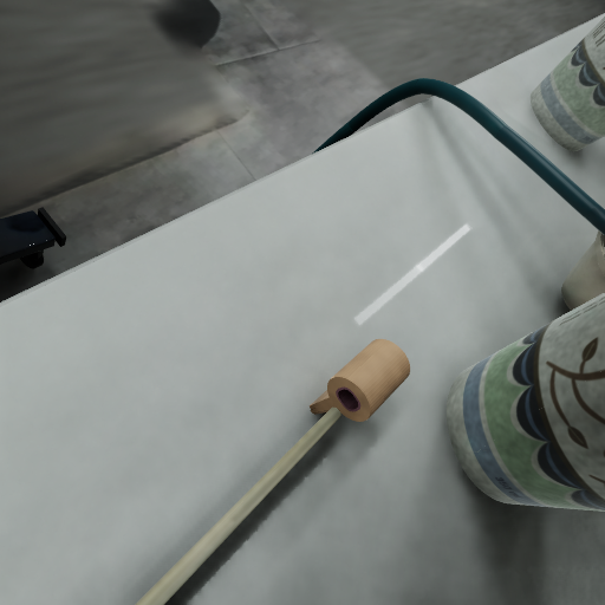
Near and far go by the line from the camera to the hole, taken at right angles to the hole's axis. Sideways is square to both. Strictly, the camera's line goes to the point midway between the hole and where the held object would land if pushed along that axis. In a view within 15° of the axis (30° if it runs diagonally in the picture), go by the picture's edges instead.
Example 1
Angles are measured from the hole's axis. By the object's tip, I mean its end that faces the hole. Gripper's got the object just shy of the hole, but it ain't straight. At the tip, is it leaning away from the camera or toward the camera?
Toward
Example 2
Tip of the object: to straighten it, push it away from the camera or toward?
Away
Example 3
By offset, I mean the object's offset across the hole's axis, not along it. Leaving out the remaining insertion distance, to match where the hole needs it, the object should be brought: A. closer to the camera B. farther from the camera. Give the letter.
A
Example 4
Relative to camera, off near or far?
Far
